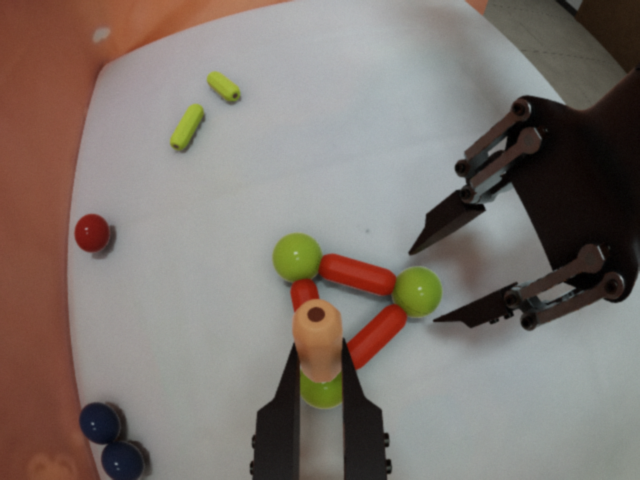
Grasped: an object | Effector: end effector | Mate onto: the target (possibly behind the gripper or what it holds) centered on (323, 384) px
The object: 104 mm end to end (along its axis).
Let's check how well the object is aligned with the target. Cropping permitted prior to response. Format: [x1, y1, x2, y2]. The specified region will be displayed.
[280, 340, 380, 440]
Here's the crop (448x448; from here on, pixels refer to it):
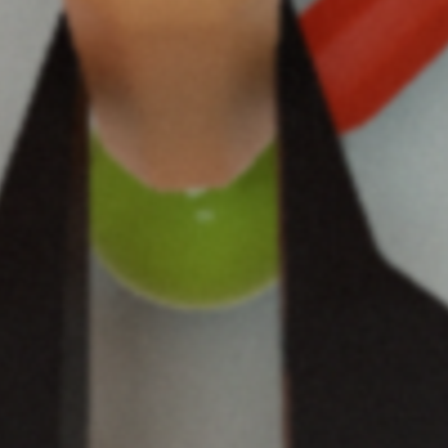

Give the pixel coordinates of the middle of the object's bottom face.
(197, 208)

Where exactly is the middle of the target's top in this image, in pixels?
(195, 200)

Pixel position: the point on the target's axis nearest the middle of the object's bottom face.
(194, 207)

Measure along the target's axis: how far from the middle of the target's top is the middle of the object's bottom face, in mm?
Can't tell exactly when looking along the axis: about 0 to 18 mm. A look from the side would settle it.

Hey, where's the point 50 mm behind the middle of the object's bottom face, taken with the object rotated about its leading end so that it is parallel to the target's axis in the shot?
(183, 266)

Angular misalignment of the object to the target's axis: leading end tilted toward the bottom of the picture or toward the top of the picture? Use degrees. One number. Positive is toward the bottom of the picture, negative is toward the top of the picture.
24

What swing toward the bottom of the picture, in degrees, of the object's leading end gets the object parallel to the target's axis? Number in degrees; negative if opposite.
-24

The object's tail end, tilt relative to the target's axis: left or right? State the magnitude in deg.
left, 1°
